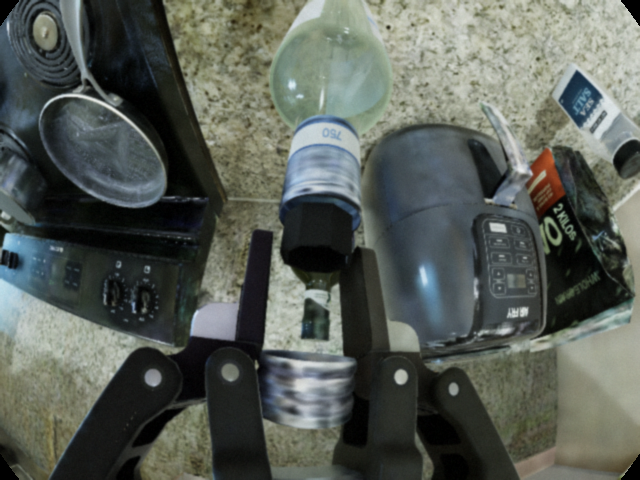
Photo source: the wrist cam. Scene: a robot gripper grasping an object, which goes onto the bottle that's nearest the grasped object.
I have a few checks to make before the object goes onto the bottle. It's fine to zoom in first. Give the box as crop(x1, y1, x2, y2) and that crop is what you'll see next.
crop(180, 180, 450, 450)
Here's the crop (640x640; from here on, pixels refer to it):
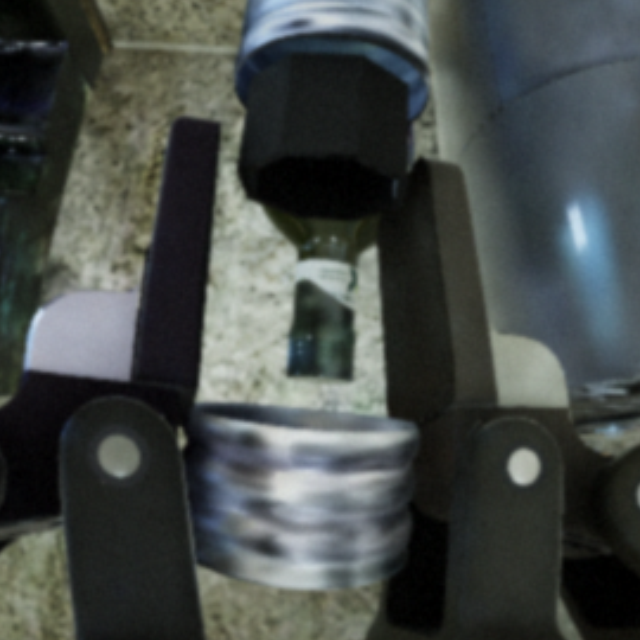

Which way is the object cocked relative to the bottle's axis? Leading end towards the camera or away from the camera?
Towards

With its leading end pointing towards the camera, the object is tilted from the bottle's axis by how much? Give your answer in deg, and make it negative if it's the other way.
8

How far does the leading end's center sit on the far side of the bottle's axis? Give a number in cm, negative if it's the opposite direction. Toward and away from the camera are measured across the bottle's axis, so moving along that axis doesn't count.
0.19

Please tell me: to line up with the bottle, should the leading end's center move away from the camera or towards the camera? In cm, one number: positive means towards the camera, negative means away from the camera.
0.19

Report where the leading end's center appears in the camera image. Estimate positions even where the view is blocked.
x=302, y=416

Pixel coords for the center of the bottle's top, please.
x=323, y=190

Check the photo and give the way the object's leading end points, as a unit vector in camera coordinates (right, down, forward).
[0.09, -0.94, 0.34]

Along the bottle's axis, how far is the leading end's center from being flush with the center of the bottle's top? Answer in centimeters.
3.05 cm

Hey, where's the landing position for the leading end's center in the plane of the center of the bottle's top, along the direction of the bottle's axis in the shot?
x=320, y=195
